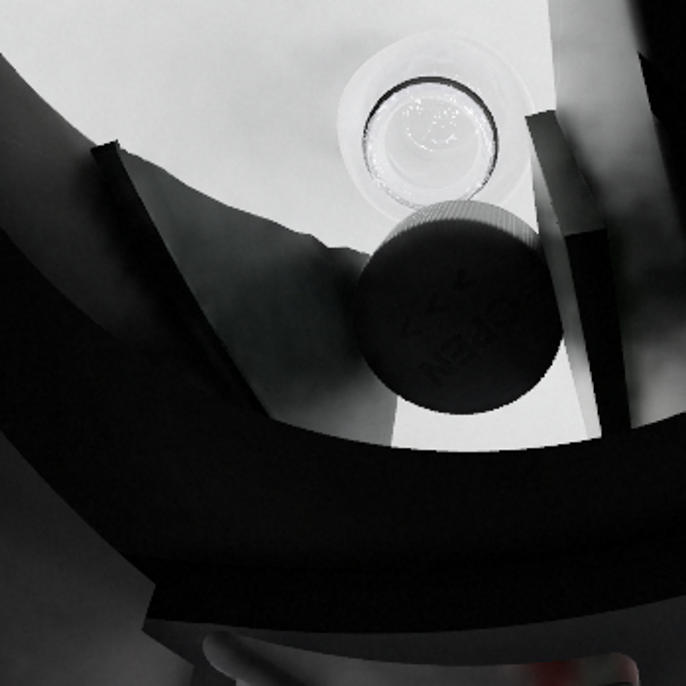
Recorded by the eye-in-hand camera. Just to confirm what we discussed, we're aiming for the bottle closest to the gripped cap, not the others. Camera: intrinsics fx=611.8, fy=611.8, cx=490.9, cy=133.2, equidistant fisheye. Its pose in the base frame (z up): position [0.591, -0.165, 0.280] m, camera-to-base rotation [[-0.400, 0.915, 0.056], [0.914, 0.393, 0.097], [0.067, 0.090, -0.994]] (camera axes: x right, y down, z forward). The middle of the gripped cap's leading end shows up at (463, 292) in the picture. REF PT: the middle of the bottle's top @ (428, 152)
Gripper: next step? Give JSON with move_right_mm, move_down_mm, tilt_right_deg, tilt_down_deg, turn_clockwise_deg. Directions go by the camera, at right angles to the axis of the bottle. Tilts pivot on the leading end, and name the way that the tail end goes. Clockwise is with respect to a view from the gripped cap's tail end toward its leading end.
{"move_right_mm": -6.3, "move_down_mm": -18.4, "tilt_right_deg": 6, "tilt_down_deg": 1, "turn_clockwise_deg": 0}
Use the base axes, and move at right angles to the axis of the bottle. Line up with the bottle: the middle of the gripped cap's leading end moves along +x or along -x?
-x
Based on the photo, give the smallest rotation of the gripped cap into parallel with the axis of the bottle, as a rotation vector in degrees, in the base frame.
[-6, -1, 0]
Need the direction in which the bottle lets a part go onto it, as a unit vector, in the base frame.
[0.00, 0.00, -1.00]
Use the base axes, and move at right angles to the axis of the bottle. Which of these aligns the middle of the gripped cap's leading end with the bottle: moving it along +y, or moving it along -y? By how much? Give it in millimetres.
-y, 13.1 mm
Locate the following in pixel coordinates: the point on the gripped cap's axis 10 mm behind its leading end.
(458, 315)
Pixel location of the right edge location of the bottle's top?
(490, 152)
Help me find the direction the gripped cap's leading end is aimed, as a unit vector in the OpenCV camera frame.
[0.04, -0.07, 1.00]
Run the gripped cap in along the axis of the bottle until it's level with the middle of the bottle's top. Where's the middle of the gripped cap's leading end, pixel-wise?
(460, 241)
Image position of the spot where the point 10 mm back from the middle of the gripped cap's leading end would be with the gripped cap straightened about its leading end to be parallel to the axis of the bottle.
(465, 316)
